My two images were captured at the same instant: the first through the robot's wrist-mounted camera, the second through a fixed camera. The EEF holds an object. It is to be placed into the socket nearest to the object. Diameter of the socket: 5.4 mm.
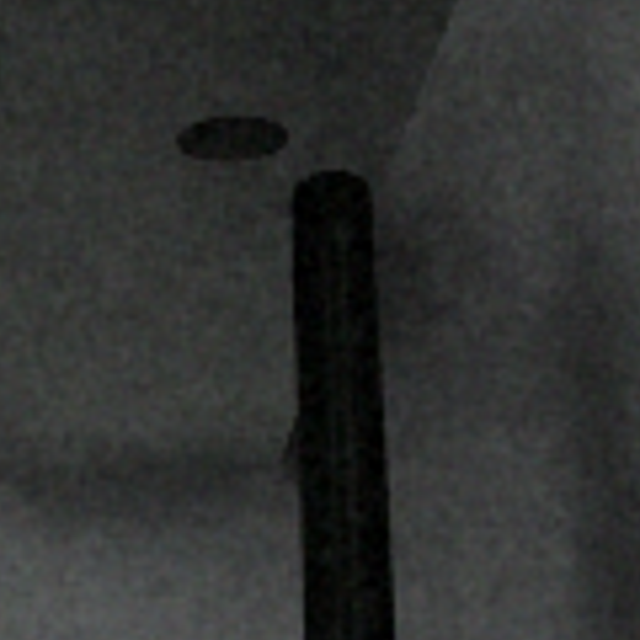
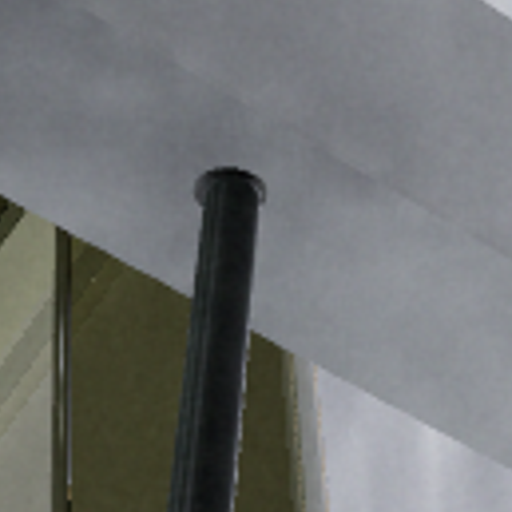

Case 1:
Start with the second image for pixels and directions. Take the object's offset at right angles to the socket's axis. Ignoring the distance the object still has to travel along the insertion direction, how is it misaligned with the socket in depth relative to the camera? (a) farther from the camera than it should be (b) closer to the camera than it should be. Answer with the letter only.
b
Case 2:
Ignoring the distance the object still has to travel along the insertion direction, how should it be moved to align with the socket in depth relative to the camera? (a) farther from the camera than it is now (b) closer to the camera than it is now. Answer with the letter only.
a
